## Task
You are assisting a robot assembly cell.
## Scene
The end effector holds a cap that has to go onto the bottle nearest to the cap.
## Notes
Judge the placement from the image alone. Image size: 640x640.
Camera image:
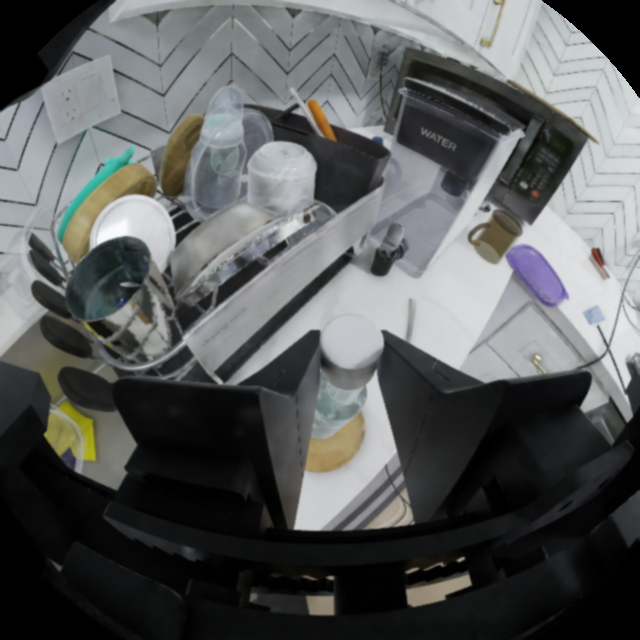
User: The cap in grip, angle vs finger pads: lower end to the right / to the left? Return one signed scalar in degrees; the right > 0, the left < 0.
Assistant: +1.2
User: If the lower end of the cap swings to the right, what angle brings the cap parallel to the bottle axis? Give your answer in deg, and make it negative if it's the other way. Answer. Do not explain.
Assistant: -8.6
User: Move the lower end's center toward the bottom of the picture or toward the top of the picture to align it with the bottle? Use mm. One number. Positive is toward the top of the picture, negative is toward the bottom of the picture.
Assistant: +5.7
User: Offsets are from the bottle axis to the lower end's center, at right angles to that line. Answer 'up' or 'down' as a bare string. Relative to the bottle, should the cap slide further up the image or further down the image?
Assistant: up
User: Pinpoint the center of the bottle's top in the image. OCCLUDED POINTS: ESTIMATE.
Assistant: (350, 378)
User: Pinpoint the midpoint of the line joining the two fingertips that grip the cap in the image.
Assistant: (343, 342)
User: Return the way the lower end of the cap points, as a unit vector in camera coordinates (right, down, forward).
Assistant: [0.03, 0.54, 0.84]
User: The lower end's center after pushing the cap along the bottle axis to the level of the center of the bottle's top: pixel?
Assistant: (334, 387)
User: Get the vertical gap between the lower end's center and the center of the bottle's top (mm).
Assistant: 34.4
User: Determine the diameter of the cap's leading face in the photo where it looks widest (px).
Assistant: 55
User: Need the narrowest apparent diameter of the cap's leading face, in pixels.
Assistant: 50
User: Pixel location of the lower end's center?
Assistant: (348, 363)
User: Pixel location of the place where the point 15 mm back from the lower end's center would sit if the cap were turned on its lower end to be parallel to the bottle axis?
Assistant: (357, 348)
